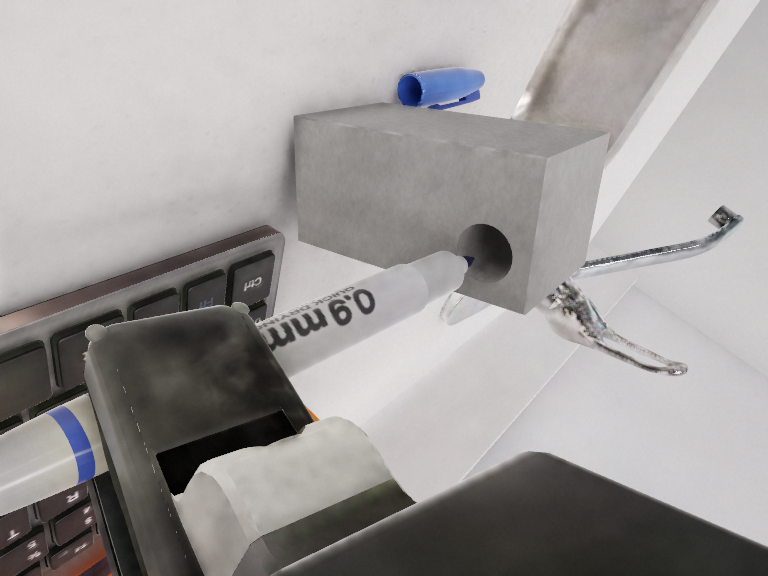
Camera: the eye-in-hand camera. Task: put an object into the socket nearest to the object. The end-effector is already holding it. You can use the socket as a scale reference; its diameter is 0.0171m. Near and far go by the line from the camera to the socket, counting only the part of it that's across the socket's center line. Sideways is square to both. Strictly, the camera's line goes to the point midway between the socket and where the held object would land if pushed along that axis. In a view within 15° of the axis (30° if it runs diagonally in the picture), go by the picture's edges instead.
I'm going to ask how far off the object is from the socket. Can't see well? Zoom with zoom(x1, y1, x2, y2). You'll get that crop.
zoom(350, 160, 550, 360)
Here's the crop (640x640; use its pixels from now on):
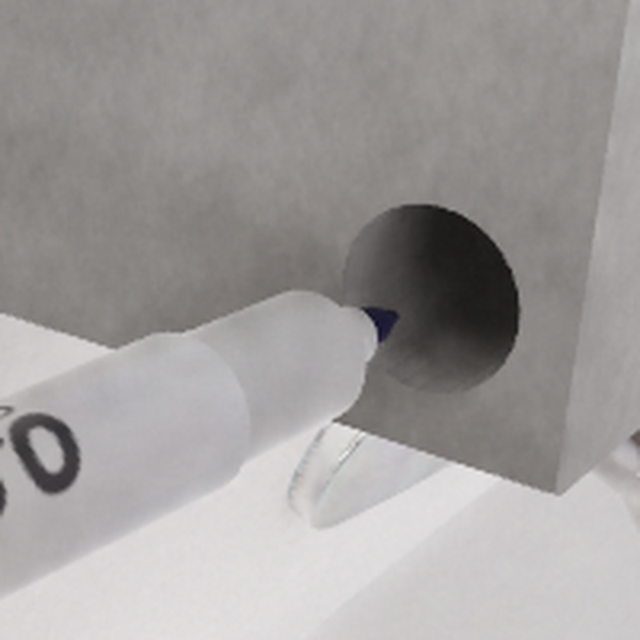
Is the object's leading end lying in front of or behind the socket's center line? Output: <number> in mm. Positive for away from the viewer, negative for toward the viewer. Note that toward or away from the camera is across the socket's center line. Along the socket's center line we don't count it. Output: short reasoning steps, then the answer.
Leading end at (395, 315), socket at (428, 300)
Gap along the axis ≈ 8.1 mm
Pushed straight in, it lands at (441, 287)
Its miss has a component of 18.0 px toward the viewer
Scale that way ≈ 9.95 px/mm
Offset = 18.0 / 9.95 = 1.8 mm
=> -1.8
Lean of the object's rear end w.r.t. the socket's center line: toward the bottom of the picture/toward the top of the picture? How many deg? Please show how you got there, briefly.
Leading end at (395, 315)
30 mm back along its center line: (180, 414)
If it were straight, that would be at (186, 439)
The difference has a component of 24.5 px toward the top of the picture
At about 14.24 px/mm, that's 24.5 / 14.24 = 1.7 mm
Its rear end leans asin(1.7 / 30) = 3° that way, so its leading end points toward the bottom of the picture
=> 3° up
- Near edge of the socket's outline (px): (503, 255)
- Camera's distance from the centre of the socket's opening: 15.9 cm
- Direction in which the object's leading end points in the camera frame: [0.62, -0.27, 0.74]
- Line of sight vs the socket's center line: 33°
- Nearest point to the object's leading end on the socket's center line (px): (381, 328)
